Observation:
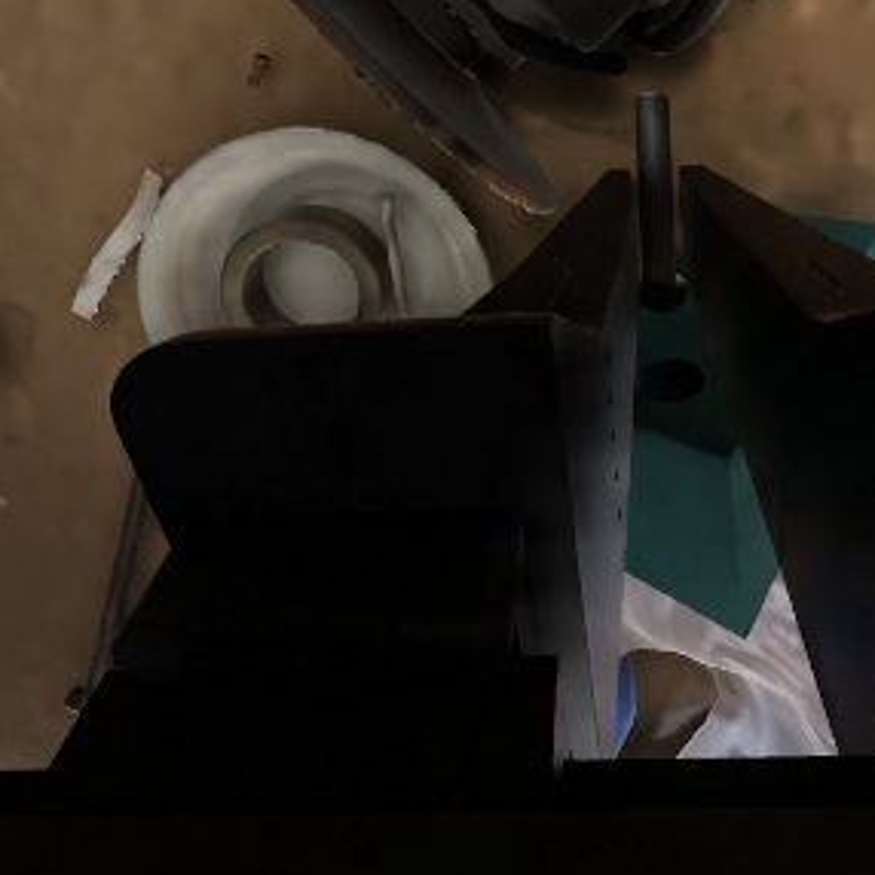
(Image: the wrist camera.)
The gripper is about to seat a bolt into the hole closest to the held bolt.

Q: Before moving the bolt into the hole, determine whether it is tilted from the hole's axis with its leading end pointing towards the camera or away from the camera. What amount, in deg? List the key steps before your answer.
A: Leading end at [660, 305]
30 mm back along its center line: [654, 145]
If it were straight, that would be at [642, 146]
The difference has a component of 0.5 px towards the camera
At about 1.46 px/mm, that's 0.5 / 1.46 = 0.3 mm
Its back end leans asin(0.3 / 30) = 1° that way, so its leading end points away from the camera
Answer: Away, 1 degree
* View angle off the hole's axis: 56 degrees
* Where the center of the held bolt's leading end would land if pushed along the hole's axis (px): [669, 378]
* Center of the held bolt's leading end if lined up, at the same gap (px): [661, 306]
